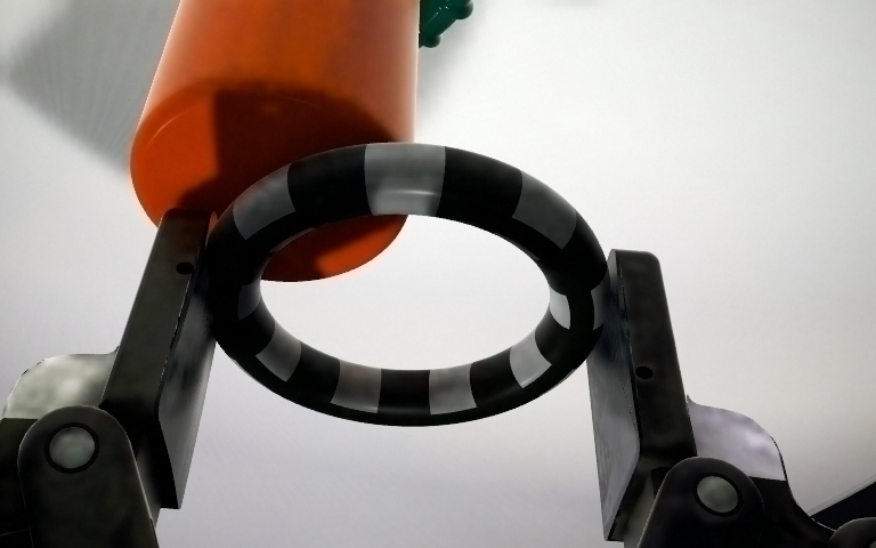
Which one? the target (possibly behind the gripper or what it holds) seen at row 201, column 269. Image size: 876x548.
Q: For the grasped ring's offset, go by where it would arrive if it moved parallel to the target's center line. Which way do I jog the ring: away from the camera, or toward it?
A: toward

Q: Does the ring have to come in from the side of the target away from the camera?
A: Yes

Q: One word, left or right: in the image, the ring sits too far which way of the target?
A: right

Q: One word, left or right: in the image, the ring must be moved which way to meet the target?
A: left
